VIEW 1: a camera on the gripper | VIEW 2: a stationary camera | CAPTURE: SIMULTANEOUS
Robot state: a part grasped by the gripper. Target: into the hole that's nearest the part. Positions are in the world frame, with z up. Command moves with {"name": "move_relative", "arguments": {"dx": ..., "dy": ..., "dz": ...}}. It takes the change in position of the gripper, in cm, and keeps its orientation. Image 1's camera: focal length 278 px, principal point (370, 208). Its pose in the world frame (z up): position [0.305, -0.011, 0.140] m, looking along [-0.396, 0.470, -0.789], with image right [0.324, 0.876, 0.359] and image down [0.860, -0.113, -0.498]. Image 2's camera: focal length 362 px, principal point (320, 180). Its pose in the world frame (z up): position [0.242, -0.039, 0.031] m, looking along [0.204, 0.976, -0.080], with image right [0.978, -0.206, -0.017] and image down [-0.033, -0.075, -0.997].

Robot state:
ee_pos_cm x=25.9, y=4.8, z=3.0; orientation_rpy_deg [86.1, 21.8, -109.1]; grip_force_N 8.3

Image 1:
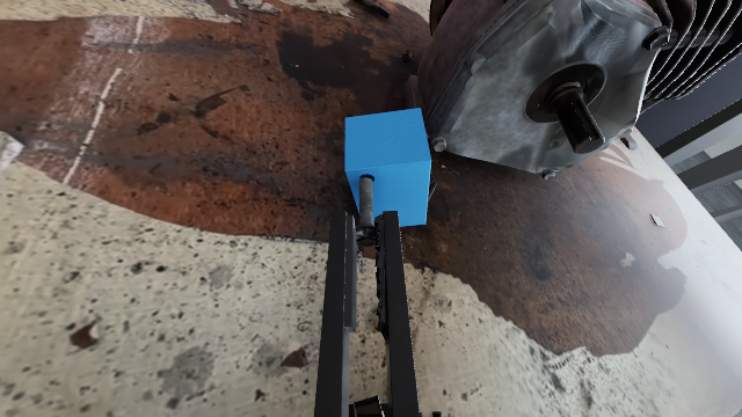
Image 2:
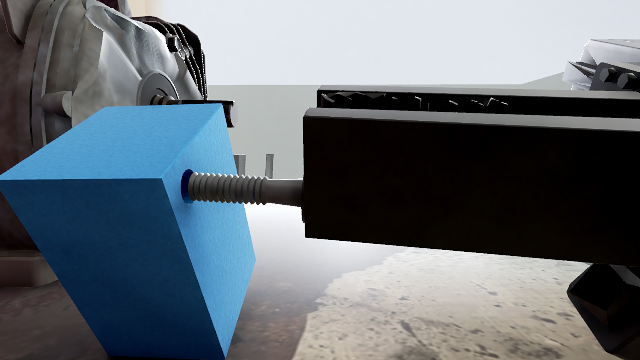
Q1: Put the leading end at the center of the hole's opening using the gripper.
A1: {"name": "move_relative", "arguments": {"dx": -0.2, "dy": 0.1, "dz": 0.0}}
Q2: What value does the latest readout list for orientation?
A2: [86.1, 21.8, -109.1]
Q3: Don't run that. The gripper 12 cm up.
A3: {"name": "move_relative", "arguments": {"dx": 0.0, "dy": 0.0, "dz": 12.0}}
